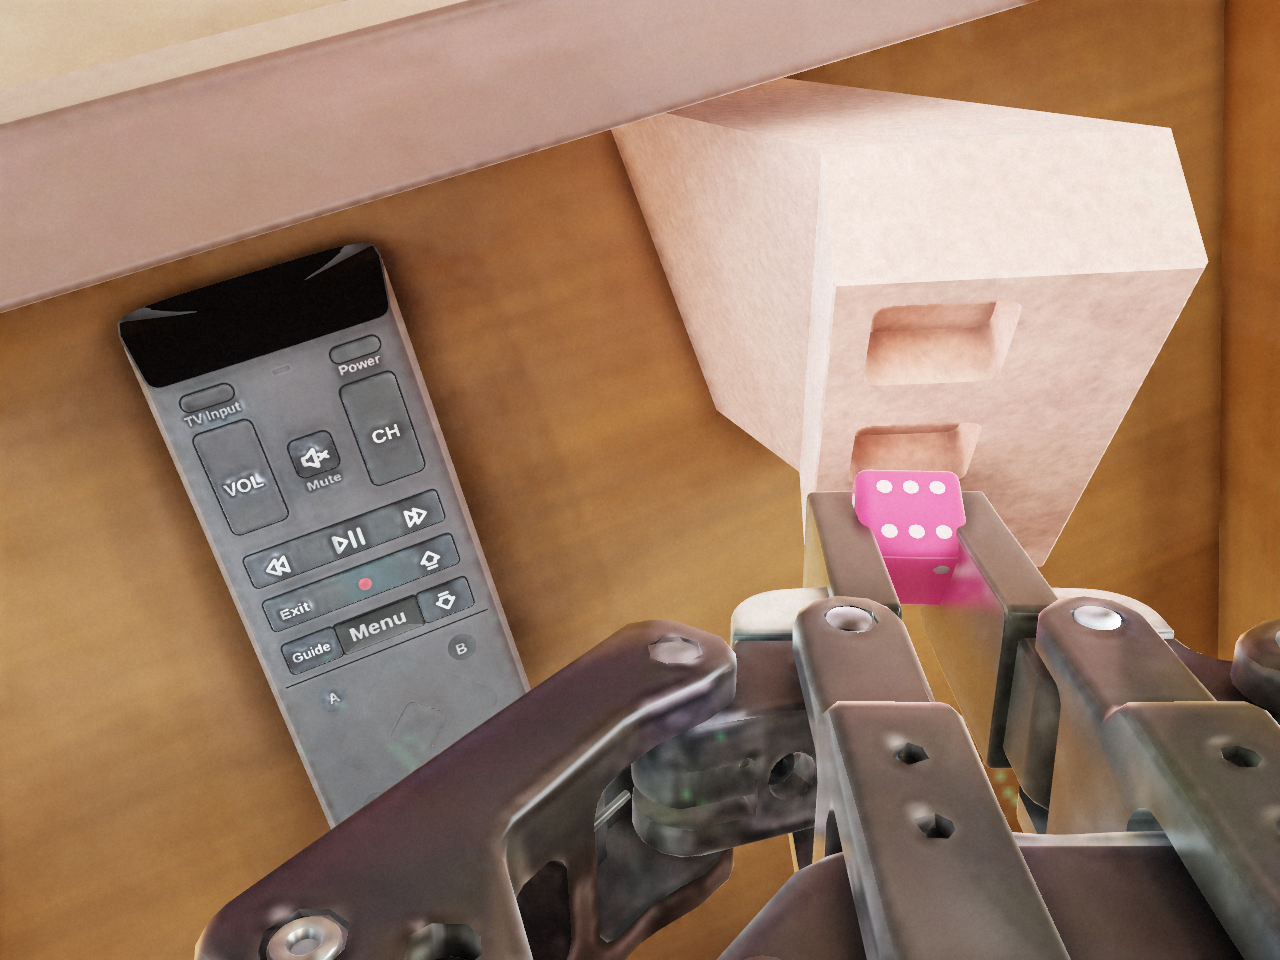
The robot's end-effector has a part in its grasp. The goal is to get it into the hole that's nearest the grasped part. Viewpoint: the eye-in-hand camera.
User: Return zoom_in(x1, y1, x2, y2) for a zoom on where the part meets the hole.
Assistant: zoom_in(790, 320, 1080, 610)
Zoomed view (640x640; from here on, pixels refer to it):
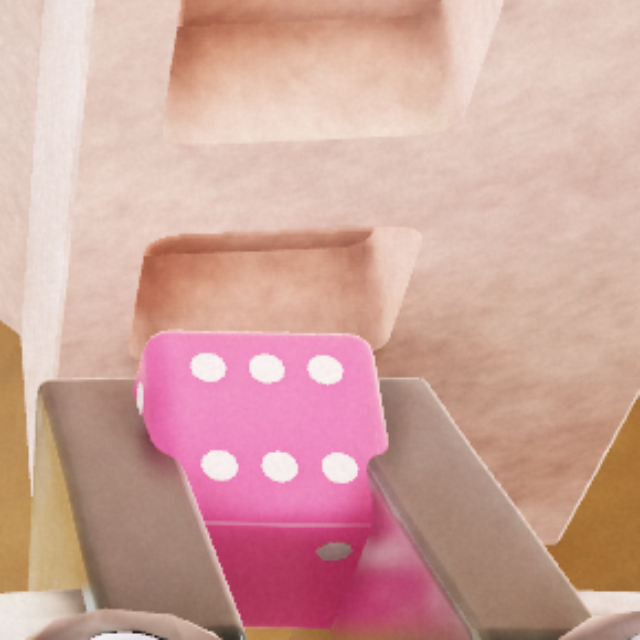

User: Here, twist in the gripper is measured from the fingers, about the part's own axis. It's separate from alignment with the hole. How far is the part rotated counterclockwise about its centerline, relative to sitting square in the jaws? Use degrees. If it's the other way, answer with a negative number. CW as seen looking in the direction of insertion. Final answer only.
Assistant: -2

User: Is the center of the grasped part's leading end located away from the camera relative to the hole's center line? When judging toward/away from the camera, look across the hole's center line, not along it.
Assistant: no

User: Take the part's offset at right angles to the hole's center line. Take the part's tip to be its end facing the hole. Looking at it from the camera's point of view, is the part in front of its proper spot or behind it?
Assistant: front

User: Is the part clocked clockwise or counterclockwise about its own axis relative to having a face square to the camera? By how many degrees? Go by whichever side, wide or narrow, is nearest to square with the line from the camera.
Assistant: 15 degrees clockwise

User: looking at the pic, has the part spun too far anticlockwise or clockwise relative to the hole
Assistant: clockwise

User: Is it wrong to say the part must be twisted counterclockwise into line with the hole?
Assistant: No

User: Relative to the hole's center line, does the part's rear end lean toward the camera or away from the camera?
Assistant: toward

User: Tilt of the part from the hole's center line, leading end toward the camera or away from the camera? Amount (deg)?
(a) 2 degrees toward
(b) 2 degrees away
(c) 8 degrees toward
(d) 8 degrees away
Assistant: d

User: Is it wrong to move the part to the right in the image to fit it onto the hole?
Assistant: No

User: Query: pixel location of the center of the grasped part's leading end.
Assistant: (238, 386)

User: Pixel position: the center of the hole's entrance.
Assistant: (269, 297)

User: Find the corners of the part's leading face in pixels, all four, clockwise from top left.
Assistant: (144, 318), (375, 323), (326, 450), (111, 445)

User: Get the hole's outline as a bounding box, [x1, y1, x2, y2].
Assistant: [126, 224, 428, 363]

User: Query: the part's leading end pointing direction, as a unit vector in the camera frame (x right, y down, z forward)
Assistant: [0.02, -0.81, 0.58]

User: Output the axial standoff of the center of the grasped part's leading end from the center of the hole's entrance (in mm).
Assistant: 8.0

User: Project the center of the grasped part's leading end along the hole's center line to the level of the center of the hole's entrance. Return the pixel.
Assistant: (226, 275)

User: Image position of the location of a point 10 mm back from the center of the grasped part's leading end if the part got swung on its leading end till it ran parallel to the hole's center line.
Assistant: (254, 532)
